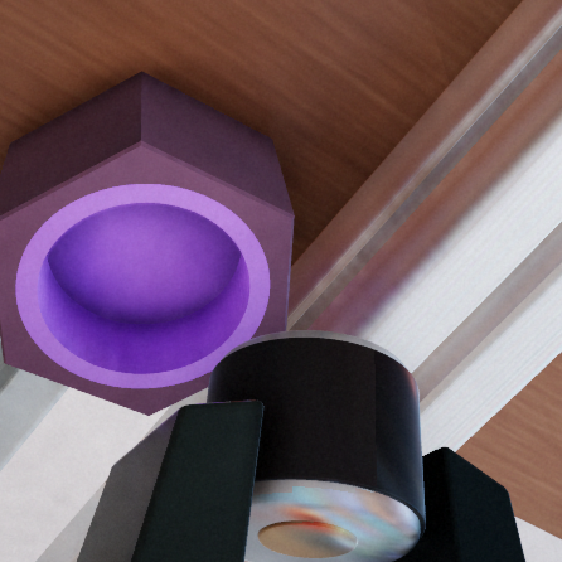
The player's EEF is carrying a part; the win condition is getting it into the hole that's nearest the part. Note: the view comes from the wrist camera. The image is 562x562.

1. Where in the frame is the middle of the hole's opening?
[145, 293]
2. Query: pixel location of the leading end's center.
[313, 377]
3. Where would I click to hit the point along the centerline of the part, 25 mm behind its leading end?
[307, 542]
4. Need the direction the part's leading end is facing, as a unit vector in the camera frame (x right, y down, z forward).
[0.07, -0.74, 0.66]
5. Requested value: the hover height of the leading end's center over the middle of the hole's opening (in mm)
26 mm
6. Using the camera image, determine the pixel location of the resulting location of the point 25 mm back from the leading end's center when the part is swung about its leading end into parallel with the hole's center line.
[345, 508]
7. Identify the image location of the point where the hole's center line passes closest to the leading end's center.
[145, 396]
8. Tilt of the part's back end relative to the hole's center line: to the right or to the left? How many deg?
Left, 12.0°
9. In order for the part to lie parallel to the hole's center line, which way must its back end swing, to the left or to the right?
Right
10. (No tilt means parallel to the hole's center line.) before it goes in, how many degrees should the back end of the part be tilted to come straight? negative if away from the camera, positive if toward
+18.9°
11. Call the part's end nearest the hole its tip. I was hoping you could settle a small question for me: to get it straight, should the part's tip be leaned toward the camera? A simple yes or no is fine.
No
